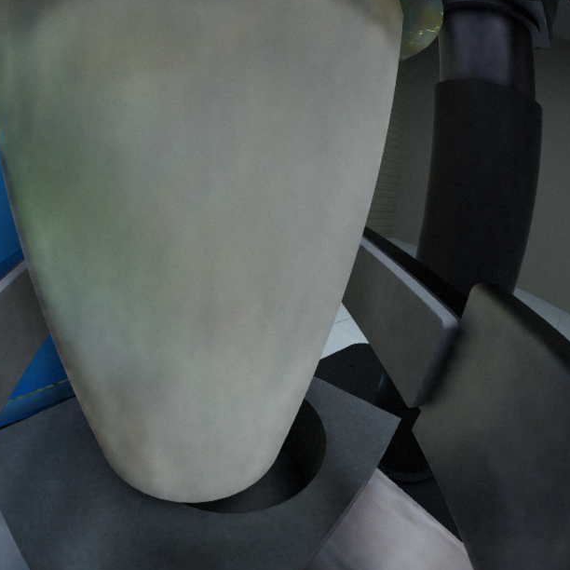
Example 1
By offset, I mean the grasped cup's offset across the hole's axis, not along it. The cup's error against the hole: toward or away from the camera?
Toward
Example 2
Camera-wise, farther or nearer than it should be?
Nearer
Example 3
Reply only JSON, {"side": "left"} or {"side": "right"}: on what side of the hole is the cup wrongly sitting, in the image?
{"side": "left"}
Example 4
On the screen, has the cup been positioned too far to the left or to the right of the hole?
It has been positioned too far to the left.
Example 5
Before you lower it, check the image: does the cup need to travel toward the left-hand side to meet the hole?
No
